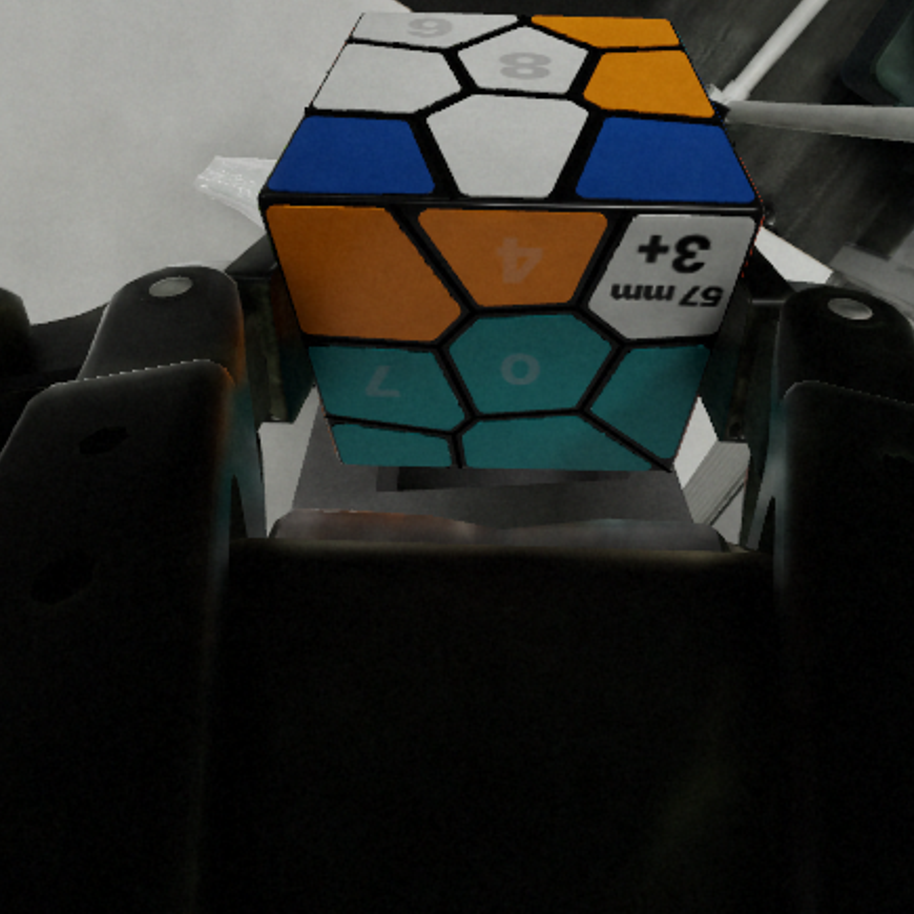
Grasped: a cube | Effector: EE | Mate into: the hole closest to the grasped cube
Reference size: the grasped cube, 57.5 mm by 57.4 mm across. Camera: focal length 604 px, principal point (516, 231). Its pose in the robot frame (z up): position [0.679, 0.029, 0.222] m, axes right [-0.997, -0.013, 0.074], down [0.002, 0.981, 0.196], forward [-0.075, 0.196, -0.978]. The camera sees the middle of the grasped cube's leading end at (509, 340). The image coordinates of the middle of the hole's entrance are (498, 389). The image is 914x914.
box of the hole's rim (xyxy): [374, 316, 631, 492]
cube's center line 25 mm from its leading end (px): (511, 250)
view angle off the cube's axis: 40 degrees
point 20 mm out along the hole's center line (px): (499, 337)
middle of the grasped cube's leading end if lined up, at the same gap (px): (499, 259)
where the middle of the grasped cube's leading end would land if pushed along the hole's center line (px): (506, 479)
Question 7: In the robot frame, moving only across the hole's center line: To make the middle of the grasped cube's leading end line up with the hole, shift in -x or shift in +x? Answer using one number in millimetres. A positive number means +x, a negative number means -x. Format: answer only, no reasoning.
+1
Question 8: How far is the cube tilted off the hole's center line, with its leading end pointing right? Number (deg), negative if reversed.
0
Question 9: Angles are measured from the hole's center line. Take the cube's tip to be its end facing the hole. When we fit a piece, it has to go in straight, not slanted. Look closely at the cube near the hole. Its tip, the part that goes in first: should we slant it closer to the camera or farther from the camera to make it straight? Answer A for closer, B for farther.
A
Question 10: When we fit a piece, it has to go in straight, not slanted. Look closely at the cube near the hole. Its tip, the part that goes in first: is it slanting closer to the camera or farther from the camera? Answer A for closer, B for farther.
B
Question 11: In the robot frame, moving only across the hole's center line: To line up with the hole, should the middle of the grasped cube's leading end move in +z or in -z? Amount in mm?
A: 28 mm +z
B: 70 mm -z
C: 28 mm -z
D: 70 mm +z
C
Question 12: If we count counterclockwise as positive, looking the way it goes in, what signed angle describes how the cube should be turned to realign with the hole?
5°
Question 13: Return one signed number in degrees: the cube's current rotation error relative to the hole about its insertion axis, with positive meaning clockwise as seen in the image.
5
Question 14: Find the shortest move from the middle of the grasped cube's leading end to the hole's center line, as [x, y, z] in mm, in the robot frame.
[0.7, -10.3, -27.7]
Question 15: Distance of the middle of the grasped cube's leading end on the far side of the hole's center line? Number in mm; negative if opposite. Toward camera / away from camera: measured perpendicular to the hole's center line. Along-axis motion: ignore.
-29
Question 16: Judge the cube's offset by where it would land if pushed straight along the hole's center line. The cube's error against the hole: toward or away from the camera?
Toward
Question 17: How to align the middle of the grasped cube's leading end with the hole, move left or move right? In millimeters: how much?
2 mm left
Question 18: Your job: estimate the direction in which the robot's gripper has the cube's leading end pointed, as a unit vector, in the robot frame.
[-0.02, 0.88, -0.48]
